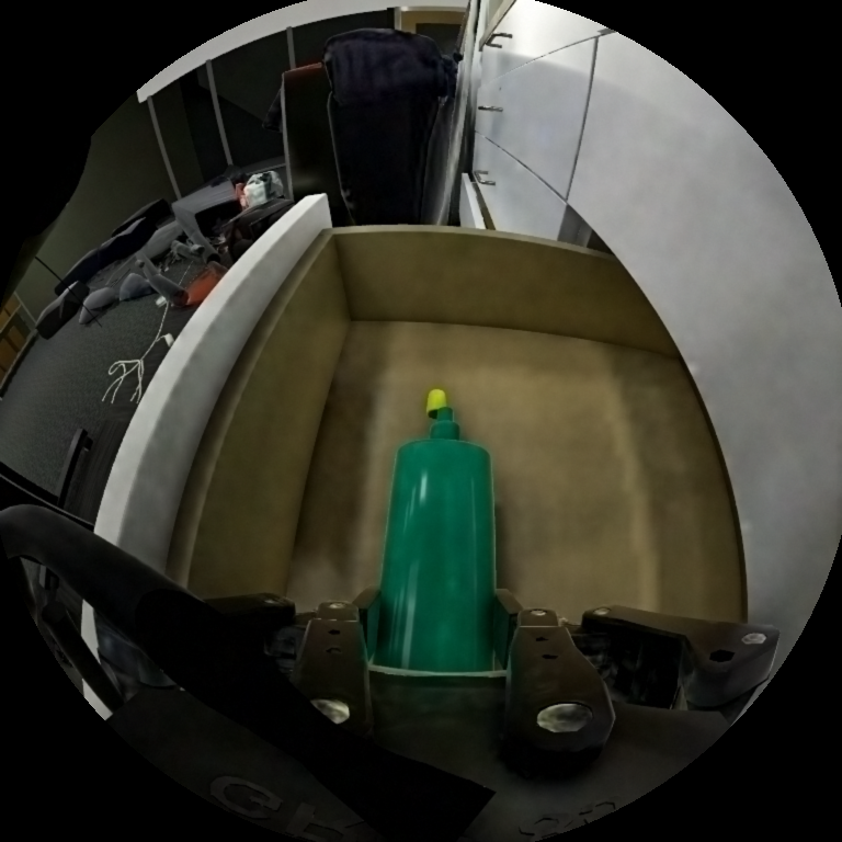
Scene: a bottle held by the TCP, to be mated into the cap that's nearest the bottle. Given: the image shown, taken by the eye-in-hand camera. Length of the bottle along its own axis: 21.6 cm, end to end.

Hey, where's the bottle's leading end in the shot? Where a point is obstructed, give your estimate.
(445, 411)
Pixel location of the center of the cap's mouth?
(436, 414)
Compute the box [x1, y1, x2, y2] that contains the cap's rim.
[428, 410, 445, 418]
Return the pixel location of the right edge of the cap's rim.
(445, 414)
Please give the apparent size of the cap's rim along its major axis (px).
17 px
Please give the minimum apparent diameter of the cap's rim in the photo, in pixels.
9 px
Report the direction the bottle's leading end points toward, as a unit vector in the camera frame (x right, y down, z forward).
[0.06, -0.80, 0.60]
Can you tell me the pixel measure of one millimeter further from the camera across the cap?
0.9
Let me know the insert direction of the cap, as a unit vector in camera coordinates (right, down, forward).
[0.05, -0.86, 0.50]
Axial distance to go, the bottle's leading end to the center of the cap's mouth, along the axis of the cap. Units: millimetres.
3.2 mm
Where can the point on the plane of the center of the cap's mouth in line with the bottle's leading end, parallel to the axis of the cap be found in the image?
(445, 406)
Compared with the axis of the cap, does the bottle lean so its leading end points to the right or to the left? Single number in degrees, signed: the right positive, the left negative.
+0.7
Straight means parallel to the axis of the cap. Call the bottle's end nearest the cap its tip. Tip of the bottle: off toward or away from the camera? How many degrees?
Away, 6.9°
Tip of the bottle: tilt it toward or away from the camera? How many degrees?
Toward, 6.9°
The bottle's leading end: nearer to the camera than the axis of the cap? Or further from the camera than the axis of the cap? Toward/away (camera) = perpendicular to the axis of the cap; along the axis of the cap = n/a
nearer
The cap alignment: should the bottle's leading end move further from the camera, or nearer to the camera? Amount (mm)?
further, 8.3 mm
